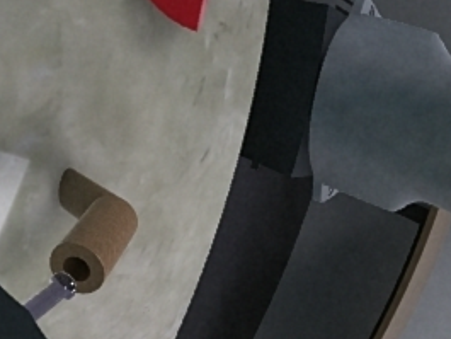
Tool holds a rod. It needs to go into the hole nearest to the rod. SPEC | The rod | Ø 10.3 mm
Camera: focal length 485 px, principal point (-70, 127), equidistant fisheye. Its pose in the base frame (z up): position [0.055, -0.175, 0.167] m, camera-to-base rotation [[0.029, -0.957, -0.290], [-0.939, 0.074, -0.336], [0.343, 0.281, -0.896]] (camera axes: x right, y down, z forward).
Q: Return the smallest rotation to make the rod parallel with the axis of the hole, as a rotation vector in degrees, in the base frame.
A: [10, 1, 1]

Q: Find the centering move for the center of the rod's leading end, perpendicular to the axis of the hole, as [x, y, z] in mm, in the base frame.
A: [-2.5, 0.4, -1.2]

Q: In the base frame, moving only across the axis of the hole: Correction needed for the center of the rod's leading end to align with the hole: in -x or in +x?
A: -x

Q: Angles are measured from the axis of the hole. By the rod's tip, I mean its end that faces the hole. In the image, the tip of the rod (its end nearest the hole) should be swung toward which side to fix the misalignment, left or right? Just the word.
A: left

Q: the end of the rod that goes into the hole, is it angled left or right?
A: right

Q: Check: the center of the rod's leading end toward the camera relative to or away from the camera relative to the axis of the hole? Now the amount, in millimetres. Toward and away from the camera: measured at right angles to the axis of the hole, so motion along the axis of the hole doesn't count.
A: toward, 2.8 mm

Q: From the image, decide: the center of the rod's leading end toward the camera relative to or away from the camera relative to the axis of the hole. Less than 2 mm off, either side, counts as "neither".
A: toward

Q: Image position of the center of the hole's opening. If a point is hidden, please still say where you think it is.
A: (76, 269)

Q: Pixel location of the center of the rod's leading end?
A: (66, 283)

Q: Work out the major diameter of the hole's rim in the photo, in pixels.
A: 30 px

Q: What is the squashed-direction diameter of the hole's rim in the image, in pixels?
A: 23 px

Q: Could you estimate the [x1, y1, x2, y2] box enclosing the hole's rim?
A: [62, 256, 90, 281]

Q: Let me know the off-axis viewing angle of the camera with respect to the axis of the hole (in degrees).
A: 42°

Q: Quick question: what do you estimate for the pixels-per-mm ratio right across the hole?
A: 2.7

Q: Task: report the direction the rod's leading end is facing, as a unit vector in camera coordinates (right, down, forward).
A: [0.76, -0.27, 0.59]

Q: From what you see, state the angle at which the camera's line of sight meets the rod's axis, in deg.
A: 49°

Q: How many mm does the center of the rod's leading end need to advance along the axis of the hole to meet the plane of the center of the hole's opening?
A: 11.9 mm

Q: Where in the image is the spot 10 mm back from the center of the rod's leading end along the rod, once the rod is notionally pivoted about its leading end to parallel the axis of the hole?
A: (52, 300)

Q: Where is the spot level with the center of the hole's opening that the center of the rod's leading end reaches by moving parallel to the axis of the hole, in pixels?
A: (80, 264)
